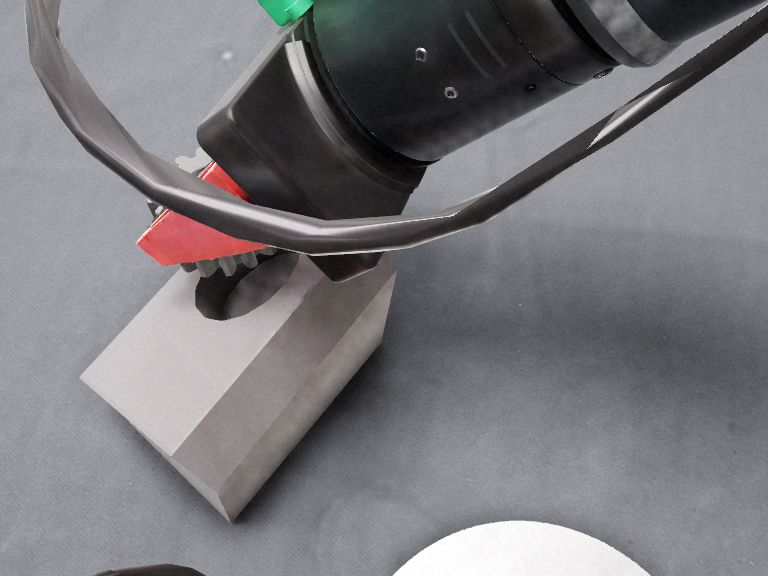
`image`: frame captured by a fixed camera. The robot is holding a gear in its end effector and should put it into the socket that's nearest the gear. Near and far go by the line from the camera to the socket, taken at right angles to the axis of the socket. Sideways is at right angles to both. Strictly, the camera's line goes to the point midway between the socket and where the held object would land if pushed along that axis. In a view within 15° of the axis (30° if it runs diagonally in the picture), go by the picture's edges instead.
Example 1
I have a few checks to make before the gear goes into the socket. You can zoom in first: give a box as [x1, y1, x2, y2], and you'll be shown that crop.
[160, 130, 390, 360]
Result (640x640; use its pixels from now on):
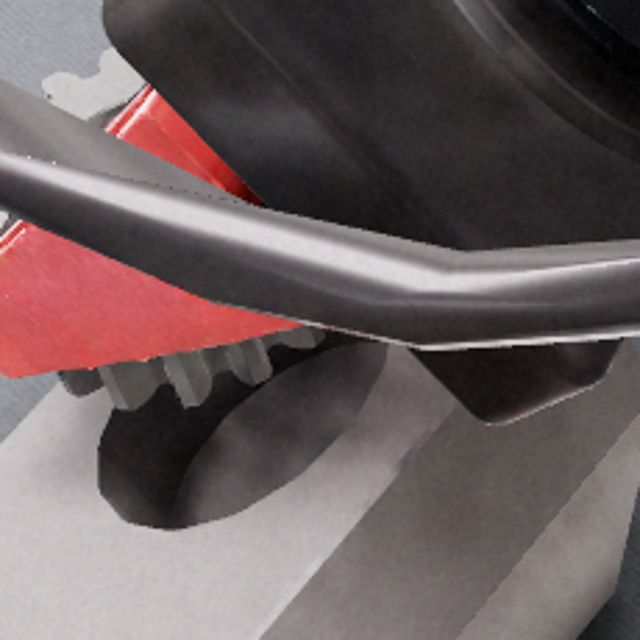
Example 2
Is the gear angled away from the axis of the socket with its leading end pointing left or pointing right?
left
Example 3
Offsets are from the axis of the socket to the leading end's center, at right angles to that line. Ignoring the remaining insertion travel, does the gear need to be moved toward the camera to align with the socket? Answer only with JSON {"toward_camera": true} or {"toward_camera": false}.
{"toward_camera": true}
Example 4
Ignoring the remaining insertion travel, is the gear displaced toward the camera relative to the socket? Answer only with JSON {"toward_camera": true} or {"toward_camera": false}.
{"toward_camera": false}
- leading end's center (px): [203, 297]
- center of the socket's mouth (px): [241, 390]
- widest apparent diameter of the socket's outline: 347 px
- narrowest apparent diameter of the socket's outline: 191 px
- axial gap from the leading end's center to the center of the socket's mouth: 7.1 mm
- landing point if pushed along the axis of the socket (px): [234, 334]
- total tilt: 15°
